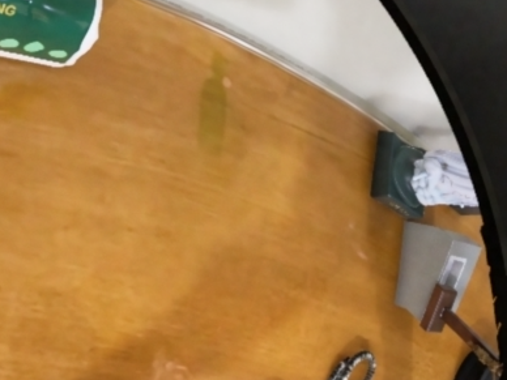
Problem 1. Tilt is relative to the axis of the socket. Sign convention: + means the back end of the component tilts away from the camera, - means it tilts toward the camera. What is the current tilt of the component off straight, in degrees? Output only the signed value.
-4
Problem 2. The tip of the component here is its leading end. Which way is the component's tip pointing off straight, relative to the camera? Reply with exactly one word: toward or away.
away
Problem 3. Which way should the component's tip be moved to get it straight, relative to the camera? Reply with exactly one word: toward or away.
toward
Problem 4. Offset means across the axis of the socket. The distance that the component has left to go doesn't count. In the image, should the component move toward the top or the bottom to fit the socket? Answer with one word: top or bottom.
top
